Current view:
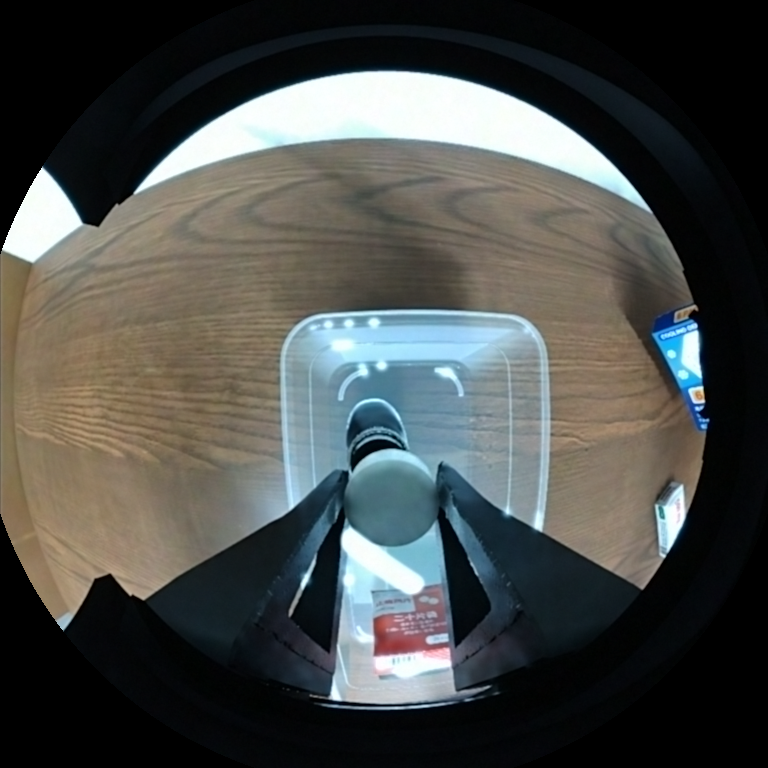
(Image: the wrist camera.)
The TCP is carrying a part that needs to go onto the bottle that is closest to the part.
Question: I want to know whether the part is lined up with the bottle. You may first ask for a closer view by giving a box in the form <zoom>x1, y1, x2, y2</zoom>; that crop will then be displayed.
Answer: <zoom>310, 420, 450, 560</zoom>
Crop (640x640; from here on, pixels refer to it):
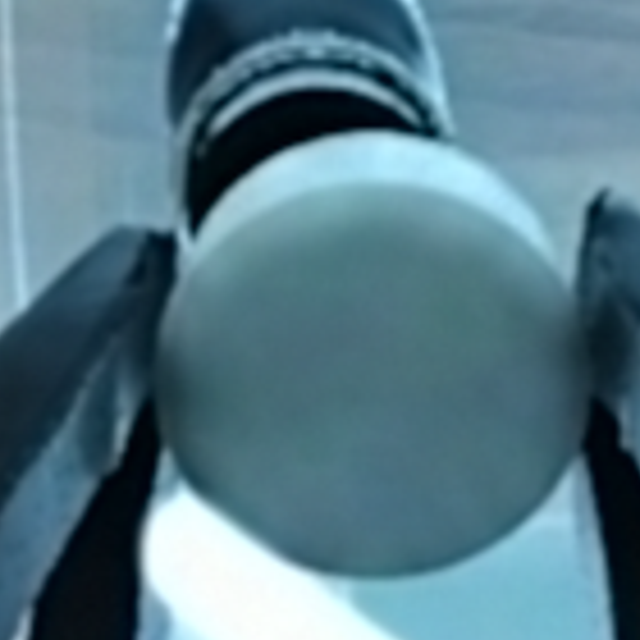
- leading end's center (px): (372, 322)
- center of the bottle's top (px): (319, 216)
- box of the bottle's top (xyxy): [185, 85, 453, 341]
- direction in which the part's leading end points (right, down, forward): [0.03, 0.05, 1.00]
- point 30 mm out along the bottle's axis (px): (335, 328)
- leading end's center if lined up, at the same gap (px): (329, 286)
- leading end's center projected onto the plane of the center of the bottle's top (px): (355, 247)

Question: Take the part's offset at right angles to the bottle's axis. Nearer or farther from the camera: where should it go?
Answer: nearer

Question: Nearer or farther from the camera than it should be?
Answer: farther
